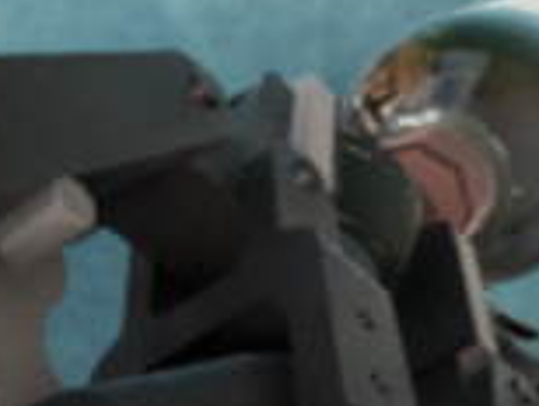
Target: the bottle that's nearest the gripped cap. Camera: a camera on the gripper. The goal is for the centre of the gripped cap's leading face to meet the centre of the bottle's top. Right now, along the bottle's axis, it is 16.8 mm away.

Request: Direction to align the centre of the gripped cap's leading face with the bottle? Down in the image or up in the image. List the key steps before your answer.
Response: Leading end at (338,194), bottle at (409,204)
Gap along the axis ≈ 16.8 mm
Pushed straight on, it lands at (369,175)
Its miss has a component of 25.9 px up in the image
Scale that way ≈ 5.11 px/mm
Offset = 25.9 / 5.11 = 5.1 mm
Answer: Down
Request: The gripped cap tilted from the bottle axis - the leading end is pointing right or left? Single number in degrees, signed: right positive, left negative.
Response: -2
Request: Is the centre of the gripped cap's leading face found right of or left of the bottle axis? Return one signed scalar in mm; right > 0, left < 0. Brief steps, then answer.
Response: Leading end at (338,194), bottle at (409,204)
Gap along the axis ≈ 16.8 mm
Pushed straight on, it lands at (369,175)
Its miss has a component of 39.7 px left
Scale that way ≈ 5.13 px/mm
Offset = 39.7 / 5.13 = 7.7 mm
Answer: -7.7
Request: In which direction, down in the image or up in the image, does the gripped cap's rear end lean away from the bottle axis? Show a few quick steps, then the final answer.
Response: Leading end at (338,194)
10 mm back along its center line: (321,232)
If it were straight, that would be at (316,207)
The difference has a component of 26.3 px down in the image
At about 5.75 px/mm, that's 26.3 / 5.75 = 4.6 mm
Its rear end leans asin(4.6 / 10) = 27° that way, so its leading end points up in the image
Answer: Down
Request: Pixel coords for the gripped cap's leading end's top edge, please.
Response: (324,126)
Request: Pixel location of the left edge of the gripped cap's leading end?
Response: (258,188)
